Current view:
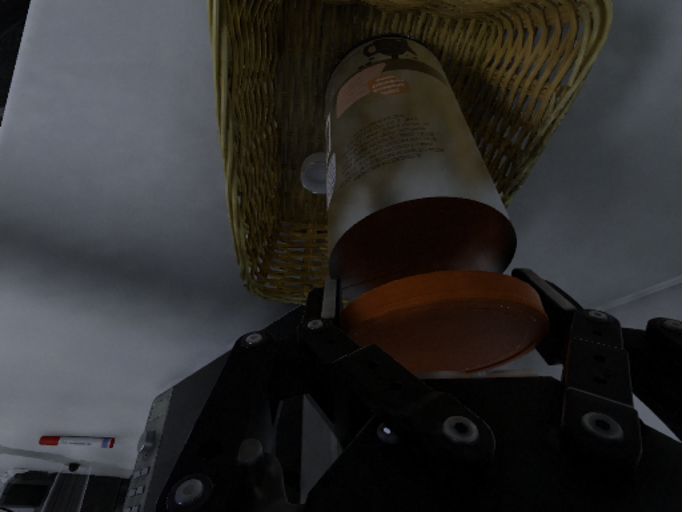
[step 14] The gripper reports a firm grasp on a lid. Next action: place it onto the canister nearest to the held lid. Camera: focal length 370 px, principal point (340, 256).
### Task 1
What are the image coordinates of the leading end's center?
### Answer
(433, 324)
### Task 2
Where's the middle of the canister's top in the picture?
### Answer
(420, 265)
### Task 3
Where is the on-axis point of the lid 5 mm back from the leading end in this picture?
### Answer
(436, 336)
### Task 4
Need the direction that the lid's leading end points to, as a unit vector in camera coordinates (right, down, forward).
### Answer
[-0.03, -0.81, 0.59]
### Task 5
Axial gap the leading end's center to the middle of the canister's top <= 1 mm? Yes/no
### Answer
No
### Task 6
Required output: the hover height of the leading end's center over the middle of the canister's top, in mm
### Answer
20
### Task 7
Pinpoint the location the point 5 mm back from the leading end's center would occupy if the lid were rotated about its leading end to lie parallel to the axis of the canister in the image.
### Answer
(436, 336)
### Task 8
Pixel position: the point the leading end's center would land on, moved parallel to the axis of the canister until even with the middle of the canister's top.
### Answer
(424, 282)
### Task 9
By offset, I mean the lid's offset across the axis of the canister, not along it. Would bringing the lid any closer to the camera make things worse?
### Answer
No
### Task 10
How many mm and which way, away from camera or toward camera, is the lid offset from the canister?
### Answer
13 mm away from the camera.
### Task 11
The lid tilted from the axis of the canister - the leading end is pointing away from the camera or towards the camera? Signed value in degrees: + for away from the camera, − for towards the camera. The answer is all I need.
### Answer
-3
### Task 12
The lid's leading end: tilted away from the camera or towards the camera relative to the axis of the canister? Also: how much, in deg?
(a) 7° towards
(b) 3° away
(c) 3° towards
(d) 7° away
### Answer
c
